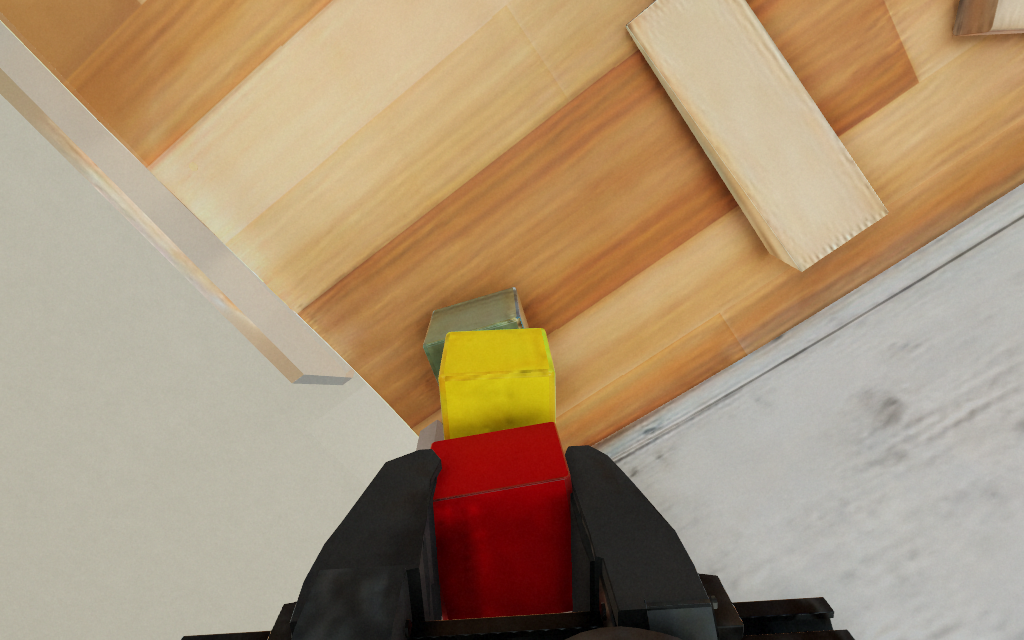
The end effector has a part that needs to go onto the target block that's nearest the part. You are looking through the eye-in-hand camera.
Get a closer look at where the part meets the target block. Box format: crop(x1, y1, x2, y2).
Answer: crop(260, 250, 650, 640)
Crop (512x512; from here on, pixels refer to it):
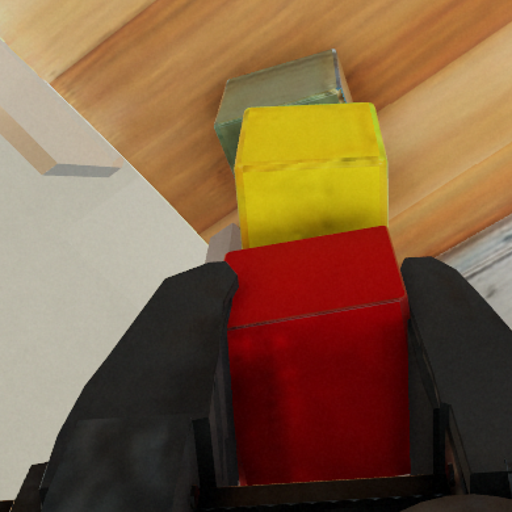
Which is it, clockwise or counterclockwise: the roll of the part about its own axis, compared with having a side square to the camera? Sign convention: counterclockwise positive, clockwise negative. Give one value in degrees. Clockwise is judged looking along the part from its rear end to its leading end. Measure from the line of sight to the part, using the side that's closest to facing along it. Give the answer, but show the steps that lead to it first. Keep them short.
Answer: Across its leading end, its midline runs from (239, 322) to (398, 295)
Square to the camera, that would run from (238, 312) to (399, 305)
So it's rolled about 8° counterclockwise
Final answer: 8
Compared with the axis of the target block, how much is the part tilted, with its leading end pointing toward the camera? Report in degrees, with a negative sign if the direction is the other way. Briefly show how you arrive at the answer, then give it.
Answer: If it were straight, the part would be seen about 38° from end-on
It's seen about 27° from end-on
Its rear end leans 38 - 27 = 11° toward the camera, so its leading end points away from the camera
Final answer: -11
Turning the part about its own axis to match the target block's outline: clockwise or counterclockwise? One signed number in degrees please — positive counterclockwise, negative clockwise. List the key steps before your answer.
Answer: Across its leading end, its midline runs from (239, 322) to (398, 295)
Matched to the target block, that would run from (238, 313) to (399, 304)
So it's rolled about 7° counterclockwise
Final answer: -7
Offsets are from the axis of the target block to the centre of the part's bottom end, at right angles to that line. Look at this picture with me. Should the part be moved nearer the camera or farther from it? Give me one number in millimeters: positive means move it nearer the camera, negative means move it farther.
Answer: +9.2 mm
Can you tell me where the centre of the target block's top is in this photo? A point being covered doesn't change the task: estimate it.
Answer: (314, 230)
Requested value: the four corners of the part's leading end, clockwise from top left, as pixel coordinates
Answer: (224, 251), (387, 223), (410, 364), (253, 390)
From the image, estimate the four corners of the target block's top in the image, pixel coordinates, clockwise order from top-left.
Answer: (233, 166), (389, 159), (389, 289), (244, 296)
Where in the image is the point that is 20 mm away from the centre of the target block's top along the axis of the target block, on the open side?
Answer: (315, 294)
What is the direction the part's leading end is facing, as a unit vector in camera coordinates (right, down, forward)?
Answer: [-0.03, -0.19, 0.98]
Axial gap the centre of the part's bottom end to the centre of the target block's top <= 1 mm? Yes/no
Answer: No
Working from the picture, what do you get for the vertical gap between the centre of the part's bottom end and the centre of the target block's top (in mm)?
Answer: 11.9
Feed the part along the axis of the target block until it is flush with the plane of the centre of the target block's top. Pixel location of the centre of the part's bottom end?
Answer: (318, 270)
